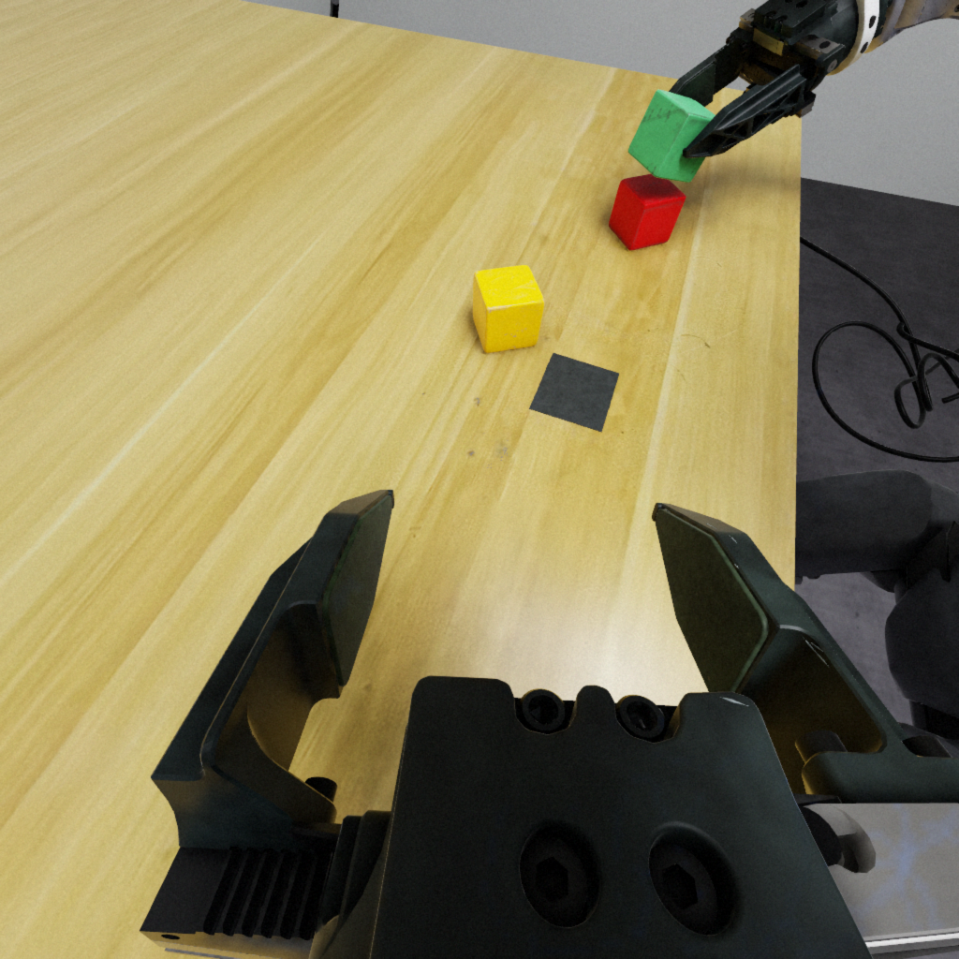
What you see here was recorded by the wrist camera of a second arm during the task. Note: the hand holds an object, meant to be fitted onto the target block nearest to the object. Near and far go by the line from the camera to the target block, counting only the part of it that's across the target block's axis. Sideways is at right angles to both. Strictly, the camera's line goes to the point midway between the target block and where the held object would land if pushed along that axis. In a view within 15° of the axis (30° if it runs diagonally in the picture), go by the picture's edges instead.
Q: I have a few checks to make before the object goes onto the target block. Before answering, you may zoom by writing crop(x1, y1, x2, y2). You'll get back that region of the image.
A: crop(560, 50, 750, 240)
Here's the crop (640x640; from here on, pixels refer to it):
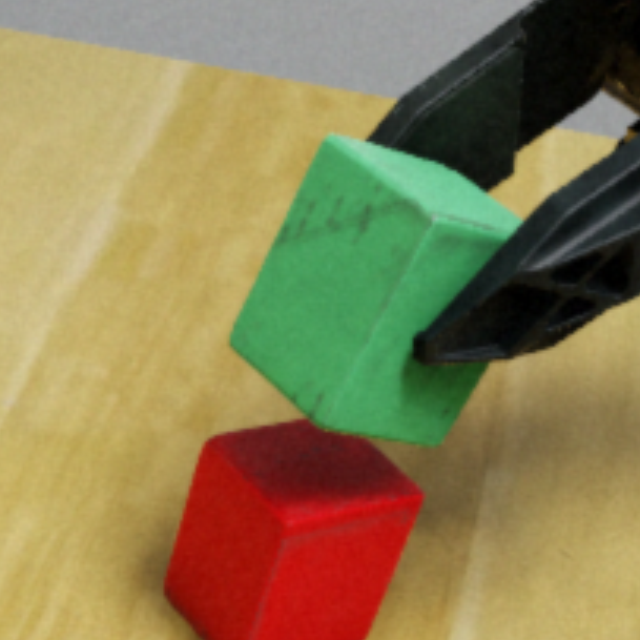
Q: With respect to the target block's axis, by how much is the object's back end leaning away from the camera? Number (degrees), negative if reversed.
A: 11
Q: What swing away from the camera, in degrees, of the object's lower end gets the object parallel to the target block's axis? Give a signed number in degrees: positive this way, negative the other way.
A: 11
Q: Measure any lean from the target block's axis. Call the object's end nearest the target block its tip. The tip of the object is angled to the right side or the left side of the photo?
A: It is angled to the left side.
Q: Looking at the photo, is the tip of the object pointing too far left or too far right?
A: It's pointing too far left.
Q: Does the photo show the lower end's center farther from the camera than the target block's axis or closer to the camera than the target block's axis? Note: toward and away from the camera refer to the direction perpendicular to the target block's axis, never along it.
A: closer
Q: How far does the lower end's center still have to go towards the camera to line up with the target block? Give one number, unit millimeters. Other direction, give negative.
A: -6
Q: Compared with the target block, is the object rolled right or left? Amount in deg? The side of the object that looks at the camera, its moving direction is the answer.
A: right, 2 deg
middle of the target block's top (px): (314, 462)
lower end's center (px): (331, 397)
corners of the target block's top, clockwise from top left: (202, 434), (339, 407), (430, 492), (288, 521)
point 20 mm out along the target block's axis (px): (346, 371)
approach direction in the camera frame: [-0.03, 0.49, 0.87]
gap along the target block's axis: 17 mm
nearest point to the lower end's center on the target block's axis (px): (341, 385)
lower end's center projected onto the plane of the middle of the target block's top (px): (304, 474)
